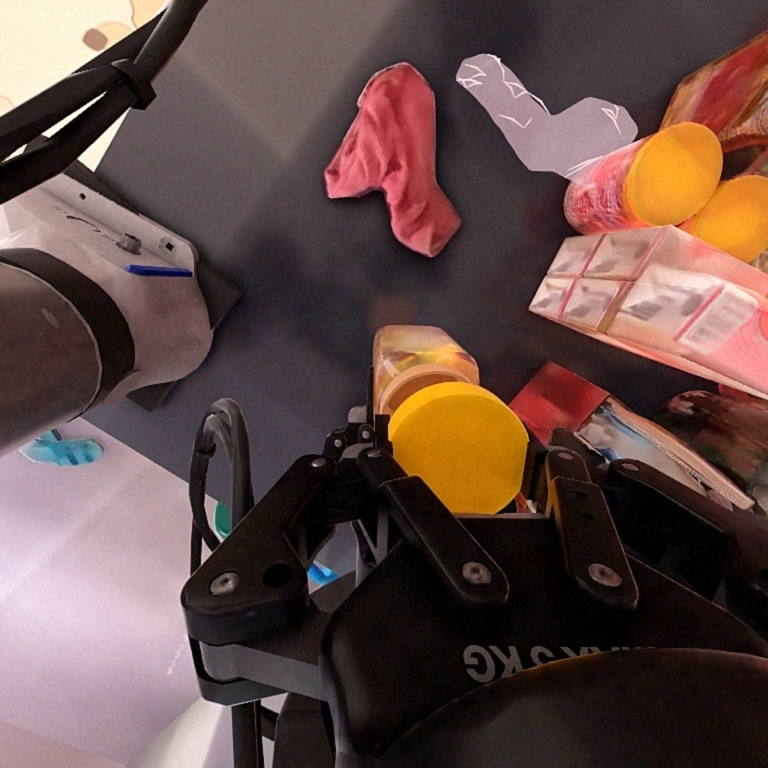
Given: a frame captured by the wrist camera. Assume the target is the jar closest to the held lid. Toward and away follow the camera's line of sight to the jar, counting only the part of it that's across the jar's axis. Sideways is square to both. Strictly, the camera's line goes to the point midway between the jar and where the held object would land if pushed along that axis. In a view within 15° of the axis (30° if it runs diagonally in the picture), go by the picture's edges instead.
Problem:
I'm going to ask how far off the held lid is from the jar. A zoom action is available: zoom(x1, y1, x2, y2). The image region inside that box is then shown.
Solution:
zoom(290, 290, 540, 540)
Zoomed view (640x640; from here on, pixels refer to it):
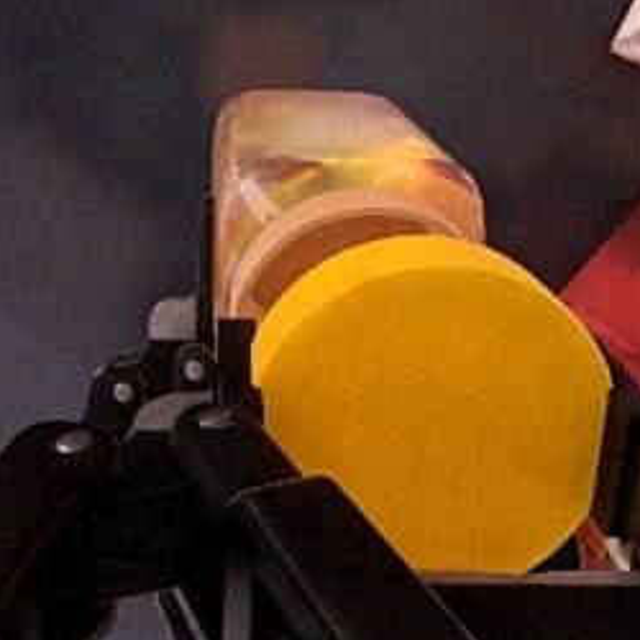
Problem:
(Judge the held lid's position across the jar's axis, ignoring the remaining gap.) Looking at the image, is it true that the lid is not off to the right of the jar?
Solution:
No
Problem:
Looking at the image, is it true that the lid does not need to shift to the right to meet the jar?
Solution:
Yes
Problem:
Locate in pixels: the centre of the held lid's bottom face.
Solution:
(410, 399)
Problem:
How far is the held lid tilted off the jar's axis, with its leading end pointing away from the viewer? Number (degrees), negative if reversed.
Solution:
+4
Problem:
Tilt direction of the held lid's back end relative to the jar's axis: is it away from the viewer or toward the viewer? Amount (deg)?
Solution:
toward, 4°
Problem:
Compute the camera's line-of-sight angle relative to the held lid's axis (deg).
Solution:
28°
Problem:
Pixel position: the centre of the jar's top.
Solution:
(366, 335)
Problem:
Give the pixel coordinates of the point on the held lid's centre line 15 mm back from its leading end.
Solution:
(429, 442)
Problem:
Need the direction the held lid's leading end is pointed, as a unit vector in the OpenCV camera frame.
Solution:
[-0.01, -0.28, 0.96]
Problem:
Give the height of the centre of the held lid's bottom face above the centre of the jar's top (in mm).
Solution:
25.1 mm
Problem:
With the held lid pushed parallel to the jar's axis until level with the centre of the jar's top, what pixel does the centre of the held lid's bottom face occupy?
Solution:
(382, 335)
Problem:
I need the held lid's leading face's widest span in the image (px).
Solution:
343 px
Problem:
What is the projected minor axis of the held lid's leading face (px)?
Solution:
307 px
